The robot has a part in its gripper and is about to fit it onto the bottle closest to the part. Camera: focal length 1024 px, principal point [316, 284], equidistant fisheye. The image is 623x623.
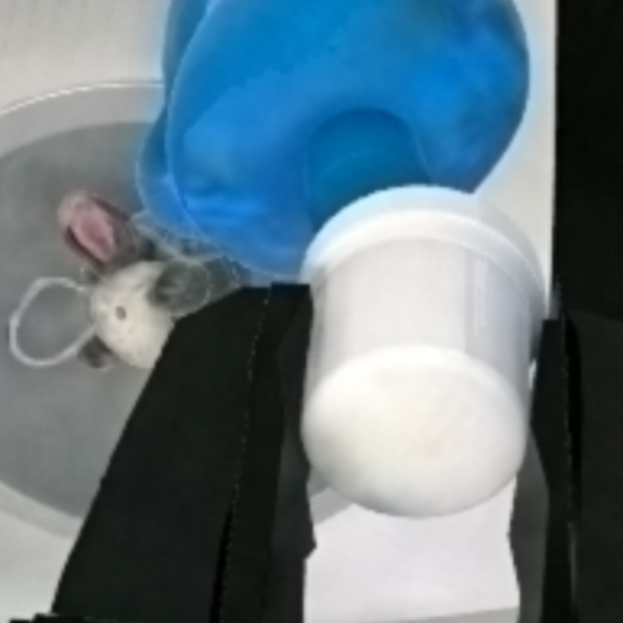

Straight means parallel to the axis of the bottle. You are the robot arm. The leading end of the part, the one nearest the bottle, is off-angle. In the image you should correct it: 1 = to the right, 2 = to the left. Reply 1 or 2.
2
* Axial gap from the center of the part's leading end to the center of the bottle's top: 19.1 mm
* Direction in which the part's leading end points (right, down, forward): [0.11, -0.55, 0.83]
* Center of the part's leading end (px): [422, 291]
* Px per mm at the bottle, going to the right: 8.3
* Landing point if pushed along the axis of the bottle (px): [401, 202]
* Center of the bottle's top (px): [371, 208]
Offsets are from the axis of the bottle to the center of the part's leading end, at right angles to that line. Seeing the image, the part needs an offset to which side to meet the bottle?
The left
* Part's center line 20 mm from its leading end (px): [416, 417]
